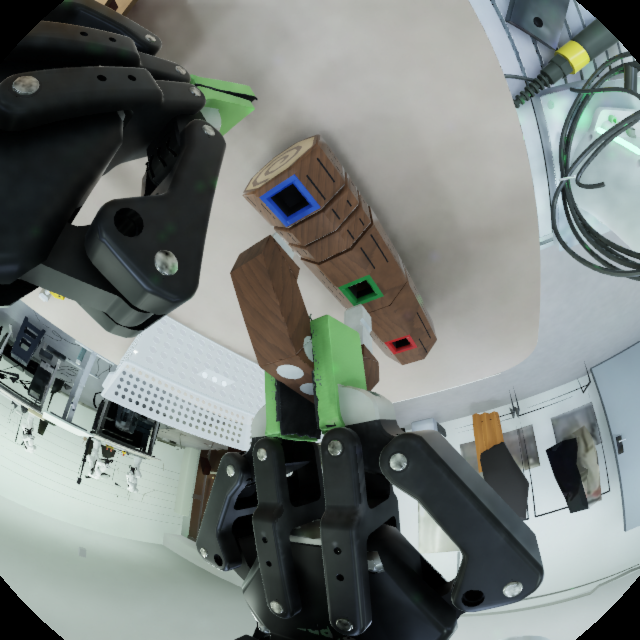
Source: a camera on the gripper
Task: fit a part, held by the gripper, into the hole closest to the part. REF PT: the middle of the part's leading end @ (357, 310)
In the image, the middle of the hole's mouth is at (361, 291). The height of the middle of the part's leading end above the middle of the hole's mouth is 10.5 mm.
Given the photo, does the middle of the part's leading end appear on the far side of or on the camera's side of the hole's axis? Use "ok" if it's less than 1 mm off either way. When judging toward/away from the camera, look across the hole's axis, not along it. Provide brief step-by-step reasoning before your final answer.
Leading end at (357, 310), hole at (361, 291)
Gap along the axis ≈ 10.5 mm
Pushed straight in, it lands at (357, 297)
Its miss has a component of 5.4 px away from the camera
Scale that way ≈ 1.1 px/mm
Offset = 5.4 / 1.1 = 4.9 mm
So: far side
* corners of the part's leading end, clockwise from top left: (346, 307), (361, 302), (369, 312), (354, 318)
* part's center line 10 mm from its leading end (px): (357, 322)
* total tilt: 5°
